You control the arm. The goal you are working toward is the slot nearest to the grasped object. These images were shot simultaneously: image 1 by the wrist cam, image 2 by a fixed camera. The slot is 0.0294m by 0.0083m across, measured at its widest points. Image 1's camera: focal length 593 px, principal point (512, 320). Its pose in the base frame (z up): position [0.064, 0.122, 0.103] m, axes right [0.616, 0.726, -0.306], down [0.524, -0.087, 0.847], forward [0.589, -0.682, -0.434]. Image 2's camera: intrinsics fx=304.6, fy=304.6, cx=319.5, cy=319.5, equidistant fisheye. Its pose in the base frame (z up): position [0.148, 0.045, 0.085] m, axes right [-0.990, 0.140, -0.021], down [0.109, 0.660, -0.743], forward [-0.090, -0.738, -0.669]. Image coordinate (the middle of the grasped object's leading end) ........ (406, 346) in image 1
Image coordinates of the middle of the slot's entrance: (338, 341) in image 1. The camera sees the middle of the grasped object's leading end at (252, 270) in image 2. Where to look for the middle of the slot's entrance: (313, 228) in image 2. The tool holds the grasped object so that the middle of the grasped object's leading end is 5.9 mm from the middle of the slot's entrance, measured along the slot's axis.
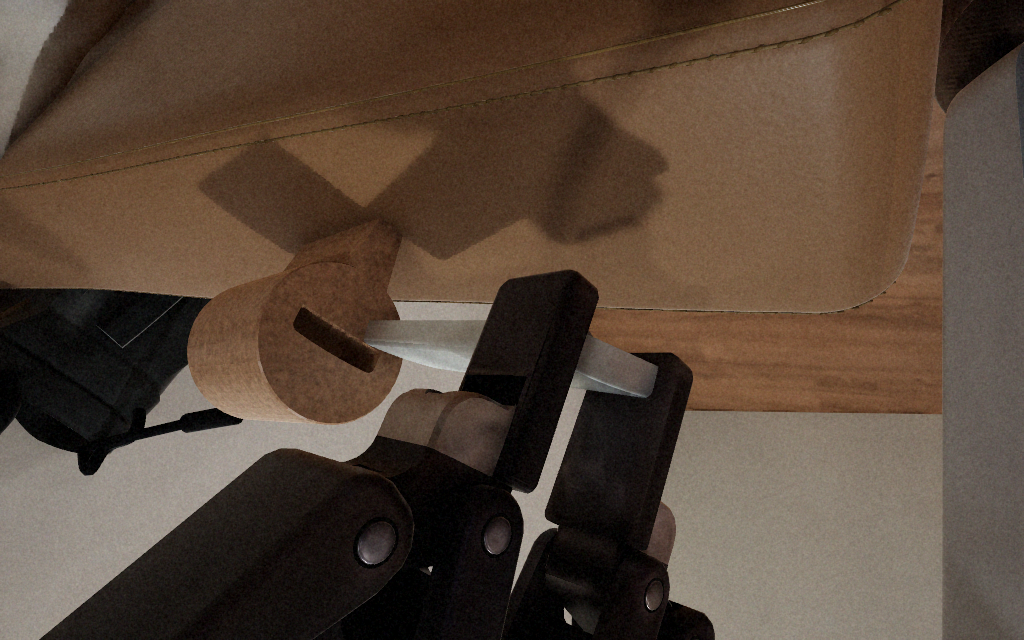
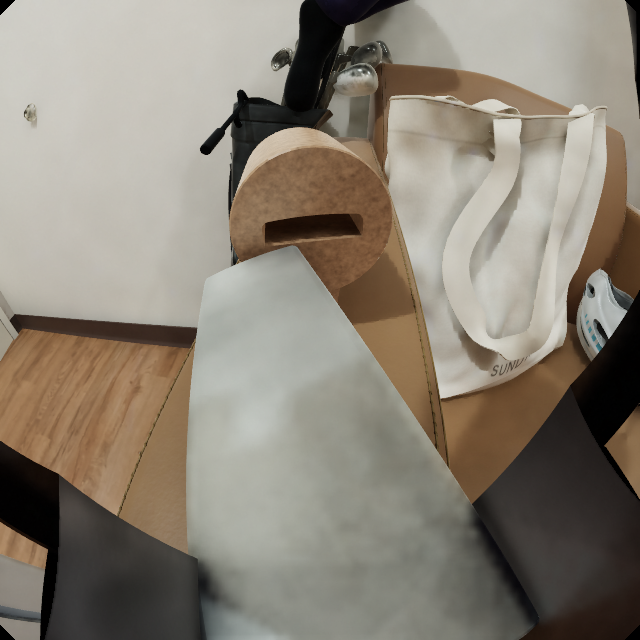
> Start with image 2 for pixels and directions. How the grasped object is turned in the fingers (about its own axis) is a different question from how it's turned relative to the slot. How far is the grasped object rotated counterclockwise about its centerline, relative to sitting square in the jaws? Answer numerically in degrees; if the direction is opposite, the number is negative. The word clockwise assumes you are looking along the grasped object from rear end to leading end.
10
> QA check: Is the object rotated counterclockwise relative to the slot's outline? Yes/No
Yes
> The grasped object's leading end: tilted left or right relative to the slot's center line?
left
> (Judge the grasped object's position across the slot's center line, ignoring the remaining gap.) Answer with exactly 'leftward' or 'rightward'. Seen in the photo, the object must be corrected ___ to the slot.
rightward
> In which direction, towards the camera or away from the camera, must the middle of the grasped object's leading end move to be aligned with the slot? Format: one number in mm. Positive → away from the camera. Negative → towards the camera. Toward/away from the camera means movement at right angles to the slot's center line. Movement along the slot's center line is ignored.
-8.7
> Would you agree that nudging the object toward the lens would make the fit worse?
No
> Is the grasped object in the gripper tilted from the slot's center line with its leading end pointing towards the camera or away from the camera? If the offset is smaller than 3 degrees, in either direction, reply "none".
away
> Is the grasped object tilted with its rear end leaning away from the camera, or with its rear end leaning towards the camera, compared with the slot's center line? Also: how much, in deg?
11 degrees towards
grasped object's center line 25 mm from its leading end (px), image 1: (443, 350)
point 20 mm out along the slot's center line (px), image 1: (376, 337)
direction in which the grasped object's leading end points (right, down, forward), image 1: [-0.57, 0.00, 0.82]
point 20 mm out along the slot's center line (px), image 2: (323, 263)
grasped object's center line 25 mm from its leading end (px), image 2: (261, 311)
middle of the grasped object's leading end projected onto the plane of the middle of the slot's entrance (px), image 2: (253, 260)
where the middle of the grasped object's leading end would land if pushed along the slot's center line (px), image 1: (395, 348)
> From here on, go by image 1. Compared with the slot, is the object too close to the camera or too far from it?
Too far
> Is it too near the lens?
No
